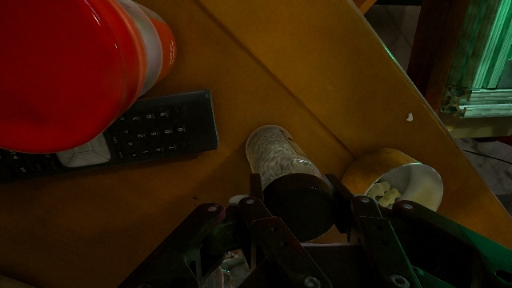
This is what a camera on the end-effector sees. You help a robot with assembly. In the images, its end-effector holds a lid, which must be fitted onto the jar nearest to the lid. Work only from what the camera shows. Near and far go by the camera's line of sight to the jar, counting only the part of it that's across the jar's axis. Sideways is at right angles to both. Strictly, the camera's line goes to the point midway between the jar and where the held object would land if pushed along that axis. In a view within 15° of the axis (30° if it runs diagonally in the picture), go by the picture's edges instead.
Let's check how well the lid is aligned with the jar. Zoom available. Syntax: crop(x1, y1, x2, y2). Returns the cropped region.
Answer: crop(220, 120, 340, 240)
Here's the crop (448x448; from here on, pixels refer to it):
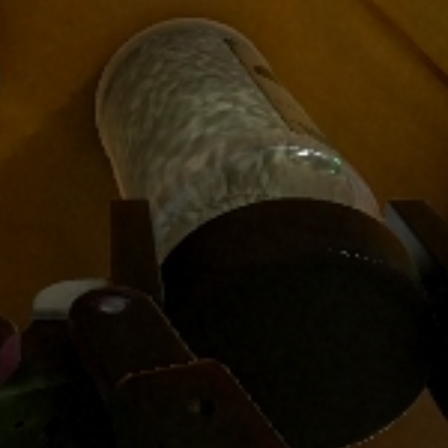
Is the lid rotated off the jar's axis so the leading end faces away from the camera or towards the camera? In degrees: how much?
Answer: 3° towards
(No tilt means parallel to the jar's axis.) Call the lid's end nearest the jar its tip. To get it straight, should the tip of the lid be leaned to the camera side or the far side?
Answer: Lean it 3° to the far side.
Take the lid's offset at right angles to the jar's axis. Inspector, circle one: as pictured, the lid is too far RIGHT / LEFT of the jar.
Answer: Left
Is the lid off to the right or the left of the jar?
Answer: It's off to the left.
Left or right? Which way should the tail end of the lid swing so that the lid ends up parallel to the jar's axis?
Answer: right
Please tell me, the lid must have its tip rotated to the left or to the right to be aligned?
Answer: To the left.
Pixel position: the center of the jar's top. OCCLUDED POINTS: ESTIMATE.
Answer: [267, 261]
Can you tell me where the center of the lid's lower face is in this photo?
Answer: [282, 306]
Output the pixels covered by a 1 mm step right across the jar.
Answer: 5.7
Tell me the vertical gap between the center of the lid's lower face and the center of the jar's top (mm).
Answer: 12
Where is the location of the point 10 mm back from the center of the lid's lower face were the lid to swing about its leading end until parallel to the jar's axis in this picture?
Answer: [301, 344]
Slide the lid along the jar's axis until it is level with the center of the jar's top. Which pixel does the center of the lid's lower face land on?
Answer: [260, 265]
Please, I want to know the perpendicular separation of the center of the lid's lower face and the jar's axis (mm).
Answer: 1
